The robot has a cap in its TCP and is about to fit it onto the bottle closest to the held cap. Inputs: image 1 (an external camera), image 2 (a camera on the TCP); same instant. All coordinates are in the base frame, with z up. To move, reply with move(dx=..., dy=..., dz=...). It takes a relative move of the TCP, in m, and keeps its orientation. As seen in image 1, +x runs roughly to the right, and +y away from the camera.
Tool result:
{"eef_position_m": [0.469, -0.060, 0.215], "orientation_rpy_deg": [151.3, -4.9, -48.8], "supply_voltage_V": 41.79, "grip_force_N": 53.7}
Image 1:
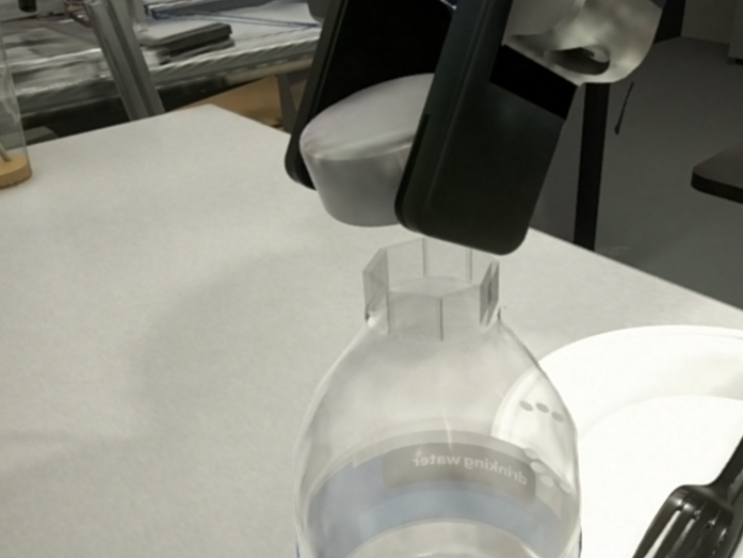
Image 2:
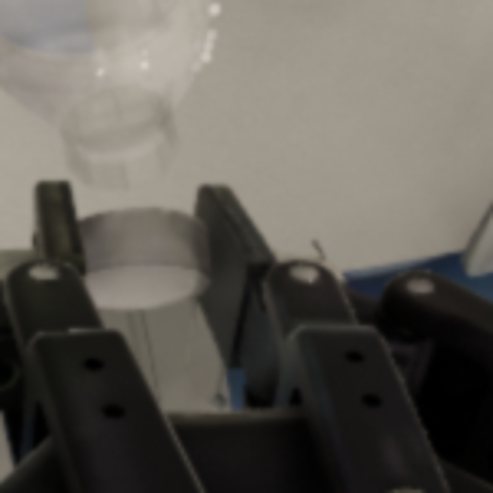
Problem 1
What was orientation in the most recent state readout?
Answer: [151.3, -4.9, -48.8]

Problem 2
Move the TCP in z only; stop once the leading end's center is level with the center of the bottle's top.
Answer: move(dx=0.000, dy=0.000, dz=-0.017)

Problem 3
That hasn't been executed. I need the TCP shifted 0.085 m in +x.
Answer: move(dx=0.085, dy=0.000, dz=0.000)
